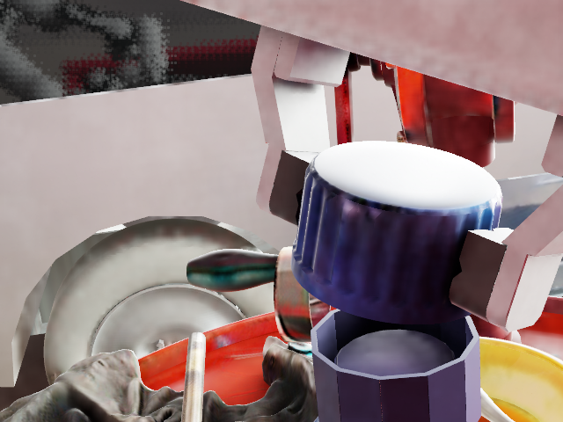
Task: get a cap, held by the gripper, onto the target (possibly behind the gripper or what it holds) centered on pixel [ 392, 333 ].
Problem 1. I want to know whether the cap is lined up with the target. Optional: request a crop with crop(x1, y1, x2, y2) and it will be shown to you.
crop(223, 70, 563, 410)
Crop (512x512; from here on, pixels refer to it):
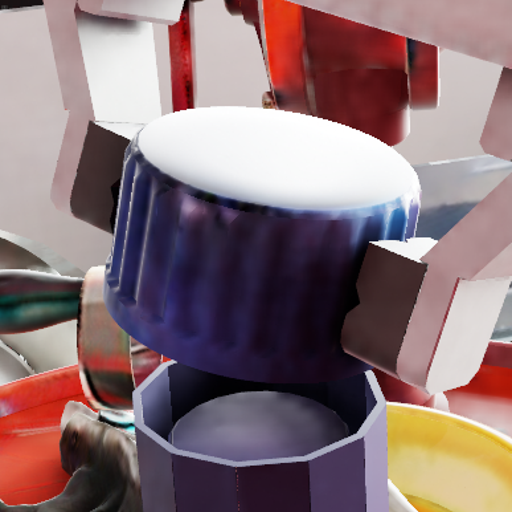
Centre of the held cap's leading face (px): (250, 304)
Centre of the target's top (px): (255, 397)
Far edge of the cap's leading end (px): (247, 242)
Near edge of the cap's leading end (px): (254, 381)
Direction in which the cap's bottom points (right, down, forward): [-0.09, 0.91, 0.41]
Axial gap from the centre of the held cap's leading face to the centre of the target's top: 17.3 mm
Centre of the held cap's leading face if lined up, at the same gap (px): (250, 304)
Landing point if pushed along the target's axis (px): (256, 397)
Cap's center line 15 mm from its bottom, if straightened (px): (245, 218)
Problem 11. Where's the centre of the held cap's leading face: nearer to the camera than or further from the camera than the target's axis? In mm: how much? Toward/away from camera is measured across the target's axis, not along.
0.0 mm
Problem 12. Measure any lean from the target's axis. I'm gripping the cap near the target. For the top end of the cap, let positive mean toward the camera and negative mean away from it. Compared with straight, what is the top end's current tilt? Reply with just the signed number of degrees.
2
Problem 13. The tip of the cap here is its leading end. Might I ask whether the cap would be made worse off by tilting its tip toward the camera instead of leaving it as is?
No
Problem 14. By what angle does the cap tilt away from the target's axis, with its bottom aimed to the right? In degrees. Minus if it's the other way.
-11
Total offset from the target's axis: 0.1 mm
